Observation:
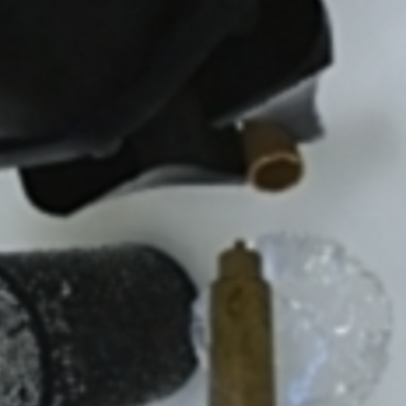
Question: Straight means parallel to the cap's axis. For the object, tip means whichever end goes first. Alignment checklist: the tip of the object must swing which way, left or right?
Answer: left
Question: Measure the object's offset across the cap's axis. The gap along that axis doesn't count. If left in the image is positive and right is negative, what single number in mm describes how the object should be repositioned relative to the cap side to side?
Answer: -12.0 mm
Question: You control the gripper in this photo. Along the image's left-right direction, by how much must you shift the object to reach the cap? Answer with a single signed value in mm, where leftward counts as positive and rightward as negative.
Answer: -12.0 mm
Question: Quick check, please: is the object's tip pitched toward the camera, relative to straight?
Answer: Yes
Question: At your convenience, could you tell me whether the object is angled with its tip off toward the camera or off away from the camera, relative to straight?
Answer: Toward
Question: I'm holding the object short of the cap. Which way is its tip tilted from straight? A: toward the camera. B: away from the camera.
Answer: A
